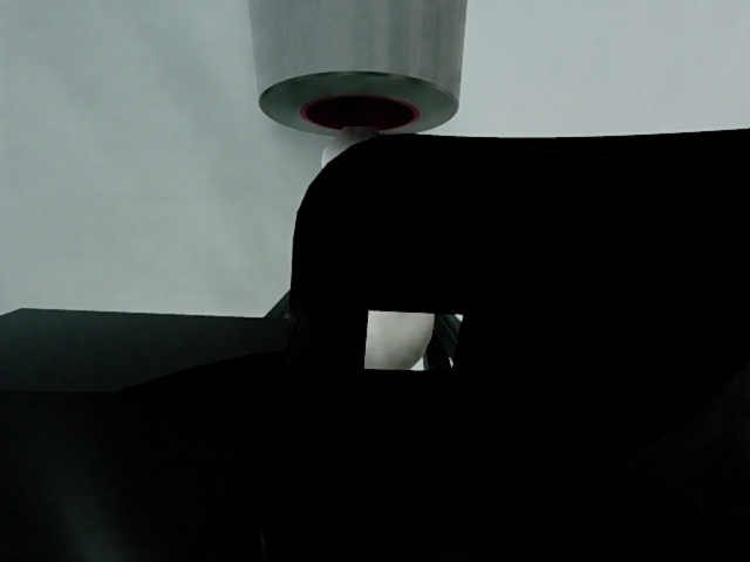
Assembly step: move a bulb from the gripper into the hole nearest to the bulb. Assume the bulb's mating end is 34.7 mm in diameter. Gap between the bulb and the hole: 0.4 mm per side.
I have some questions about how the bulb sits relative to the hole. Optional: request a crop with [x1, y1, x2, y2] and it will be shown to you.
[220, 0, 470, 250]
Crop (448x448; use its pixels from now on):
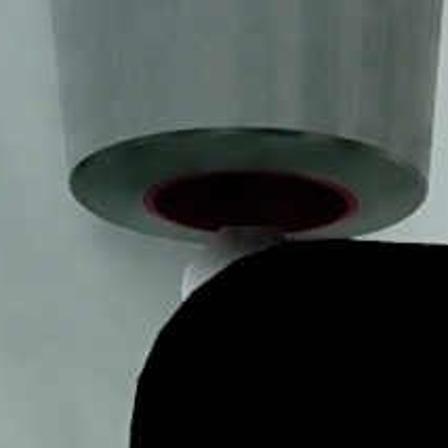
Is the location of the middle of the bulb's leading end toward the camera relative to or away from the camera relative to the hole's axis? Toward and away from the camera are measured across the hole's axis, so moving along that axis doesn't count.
Toward
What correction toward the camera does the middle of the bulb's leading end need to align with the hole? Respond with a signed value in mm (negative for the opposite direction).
-3.8
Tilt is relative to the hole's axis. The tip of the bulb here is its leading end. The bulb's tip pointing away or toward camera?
toward
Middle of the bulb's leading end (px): [250, 226]
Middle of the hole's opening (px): [251, 209]
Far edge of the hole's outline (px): [251, 234]
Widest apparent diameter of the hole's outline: 196 px
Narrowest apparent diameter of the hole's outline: 60 px
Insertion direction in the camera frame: [0.00, -0.96, -0.29]
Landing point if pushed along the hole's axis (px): [249, 203]
